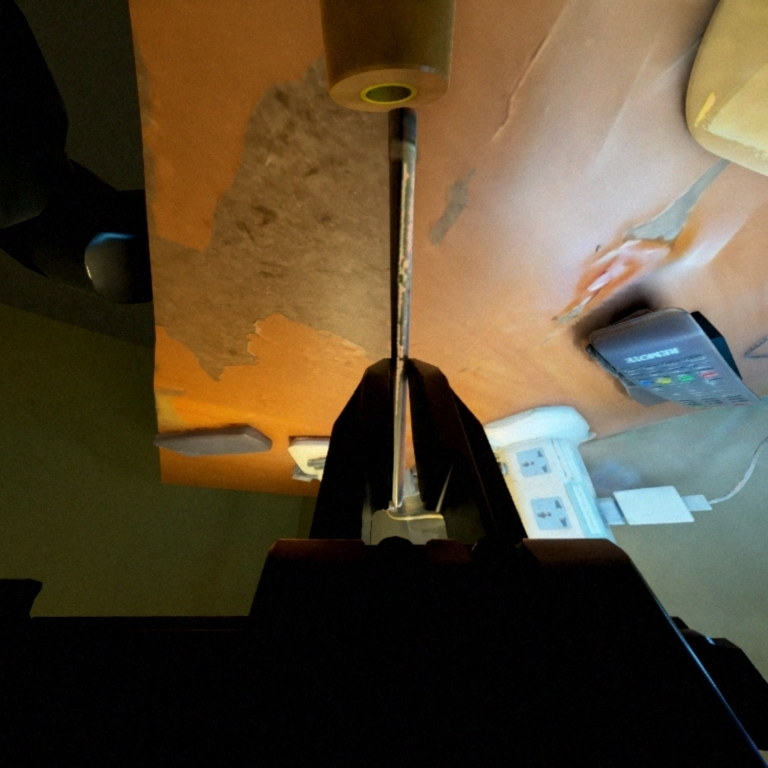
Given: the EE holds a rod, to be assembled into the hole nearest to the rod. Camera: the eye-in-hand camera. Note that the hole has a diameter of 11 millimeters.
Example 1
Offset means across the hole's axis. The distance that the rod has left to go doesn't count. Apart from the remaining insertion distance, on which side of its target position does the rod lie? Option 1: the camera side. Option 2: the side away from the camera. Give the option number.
1

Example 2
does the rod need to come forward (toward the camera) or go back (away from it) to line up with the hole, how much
back, 2.7 mm

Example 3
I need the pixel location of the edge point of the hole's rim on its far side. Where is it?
(389, 102)

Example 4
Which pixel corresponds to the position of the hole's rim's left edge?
(365, 95)

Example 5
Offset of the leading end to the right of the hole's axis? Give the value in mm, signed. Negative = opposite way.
3.3

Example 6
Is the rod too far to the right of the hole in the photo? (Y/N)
Y

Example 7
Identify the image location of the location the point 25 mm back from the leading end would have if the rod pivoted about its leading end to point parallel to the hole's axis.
(401, 234)

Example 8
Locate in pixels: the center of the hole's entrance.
(388, 94)

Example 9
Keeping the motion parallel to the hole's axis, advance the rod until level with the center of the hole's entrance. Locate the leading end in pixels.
(402, 89)

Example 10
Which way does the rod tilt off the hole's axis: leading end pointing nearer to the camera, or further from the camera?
further

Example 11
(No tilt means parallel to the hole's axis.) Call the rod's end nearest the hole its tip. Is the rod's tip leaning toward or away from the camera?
It's leaning away from the camera.

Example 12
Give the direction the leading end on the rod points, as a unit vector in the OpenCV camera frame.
[-0.03, -0.82, -0.56]

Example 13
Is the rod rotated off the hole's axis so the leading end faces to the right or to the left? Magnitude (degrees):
0°

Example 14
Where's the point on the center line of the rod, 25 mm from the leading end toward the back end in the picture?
(401, 234)

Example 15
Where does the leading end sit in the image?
(402, 112)
